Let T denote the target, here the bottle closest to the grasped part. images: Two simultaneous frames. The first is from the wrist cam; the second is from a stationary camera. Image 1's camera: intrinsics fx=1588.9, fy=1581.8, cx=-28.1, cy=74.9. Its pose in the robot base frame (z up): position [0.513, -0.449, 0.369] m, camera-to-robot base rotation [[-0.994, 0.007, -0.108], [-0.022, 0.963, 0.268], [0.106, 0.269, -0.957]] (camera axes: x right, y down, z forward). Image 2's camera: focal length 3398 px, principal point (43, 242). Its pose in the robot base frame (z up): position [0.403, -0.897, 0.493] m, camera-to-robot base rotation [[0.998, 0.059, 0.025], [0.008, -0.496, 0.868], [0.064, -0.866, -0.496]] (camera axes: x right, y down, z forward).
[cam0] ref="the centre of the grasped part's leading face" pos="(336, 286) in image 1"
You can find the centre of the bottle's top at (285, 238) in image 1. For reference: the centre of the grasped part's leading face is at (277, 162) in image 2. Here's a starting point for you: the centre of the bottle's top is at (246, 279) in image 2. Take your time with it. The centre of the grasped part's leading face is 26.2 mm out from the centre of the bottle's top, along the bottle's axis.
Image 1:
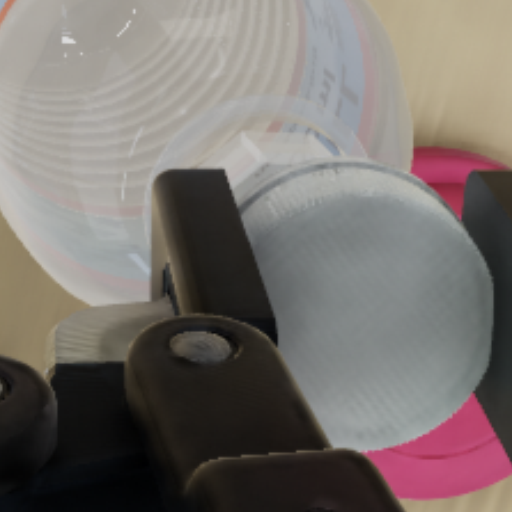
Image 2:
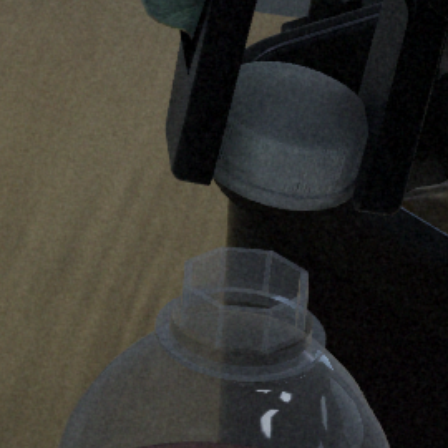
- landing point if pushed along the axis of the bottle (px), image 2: (262, 293)
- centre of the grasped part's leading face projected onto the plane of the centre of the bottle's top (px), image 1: (266, 201)
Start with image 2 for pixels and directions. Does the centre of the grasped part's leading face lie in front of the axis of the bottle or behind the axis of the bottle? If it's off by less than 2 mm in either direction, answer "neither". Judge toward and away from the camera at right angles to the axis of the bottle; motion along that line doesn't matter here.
in front
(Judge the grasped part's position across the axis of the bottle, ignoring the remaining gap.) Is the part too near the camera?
Yes
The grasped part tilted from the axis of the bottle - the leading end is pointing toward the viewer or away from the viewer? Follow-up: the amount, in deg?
4° away
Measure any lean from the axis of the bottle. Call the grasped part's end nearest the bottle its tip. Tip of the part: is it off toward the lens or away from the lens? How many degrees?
Away from the lens, 4°
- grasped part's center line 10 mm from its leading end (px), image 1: (355, 318)
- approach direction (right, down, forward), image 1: [-0.11, -0.27, 0.96]
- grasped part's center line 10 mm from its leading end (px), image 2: (291, 114)
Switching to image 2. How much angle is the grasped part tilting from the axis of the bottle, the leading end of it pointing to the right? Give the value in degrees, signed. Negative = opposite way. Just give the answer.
-8
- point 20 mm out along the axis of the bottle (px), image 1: (338, 303)
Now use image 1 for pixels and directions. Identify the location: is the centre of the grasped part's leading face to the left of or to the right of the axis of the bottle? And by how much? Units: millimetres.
3 mm left
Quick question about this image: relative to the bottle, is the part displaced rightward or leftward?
It's displaced leftward.
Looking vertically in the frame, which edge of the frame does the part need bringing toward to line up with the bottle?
The bottom edge
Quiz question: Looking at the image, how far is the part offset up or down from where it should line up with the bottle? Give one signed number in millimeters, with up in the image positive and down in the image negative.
+5 mm
